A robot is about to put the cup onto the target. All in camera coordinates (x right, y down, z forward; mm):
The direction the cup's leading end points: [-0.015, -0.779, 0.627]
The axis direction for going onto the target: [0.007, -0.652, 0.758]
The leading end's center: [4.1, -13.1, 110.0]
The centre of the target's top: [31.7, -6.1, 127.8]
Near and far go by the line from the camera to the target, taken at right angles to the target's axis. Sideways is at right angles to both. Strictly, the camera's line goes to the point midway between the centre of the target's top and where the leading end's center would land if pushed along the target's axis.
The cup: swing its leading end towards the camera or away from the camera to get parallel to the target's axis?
Away
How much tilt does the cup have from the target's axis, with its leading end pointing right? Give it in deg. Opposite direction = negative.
+1.3
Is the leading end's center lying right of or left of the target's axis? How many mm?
Left, 22.7 mm
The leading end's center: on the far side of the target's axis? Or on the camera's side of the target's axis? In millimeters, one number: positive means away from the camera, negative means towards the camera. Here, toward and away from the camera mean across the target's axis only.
-23.0
